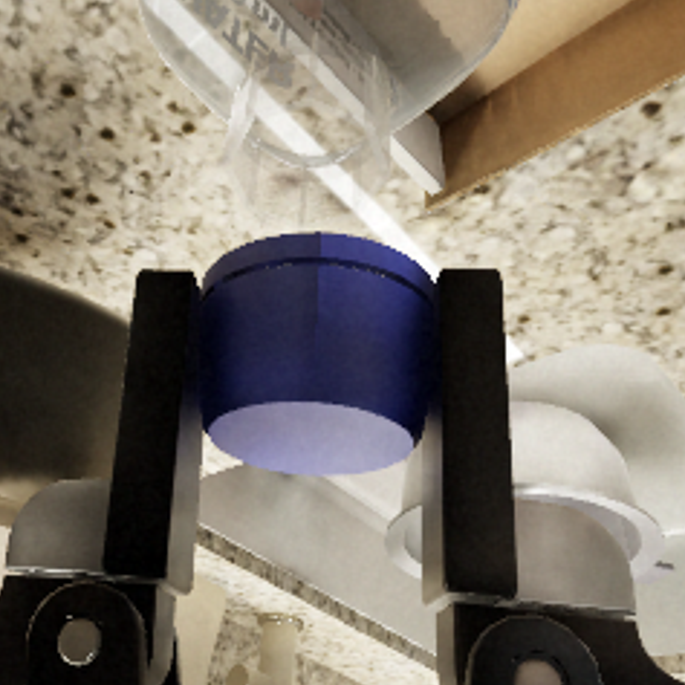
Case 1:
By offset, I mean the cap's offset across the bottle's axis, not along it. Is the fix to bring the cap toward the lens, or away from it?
Toward the lens, 1.2 mm.
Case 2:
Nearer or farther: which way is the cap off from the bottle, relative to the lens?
Farther
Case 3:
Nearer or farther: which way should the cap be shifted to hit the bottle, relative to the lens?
Nearer
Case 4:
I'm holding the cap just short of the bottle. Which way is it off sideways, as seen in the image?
Right.
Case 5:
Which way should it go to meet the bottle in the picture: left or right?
Left
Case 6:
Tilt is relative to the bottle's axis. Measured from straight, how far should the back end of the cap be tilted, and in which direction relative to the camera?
9.8°, toward the camera
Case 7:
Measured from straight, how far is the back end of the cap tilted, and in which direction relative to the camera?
9.8°, away from the camera
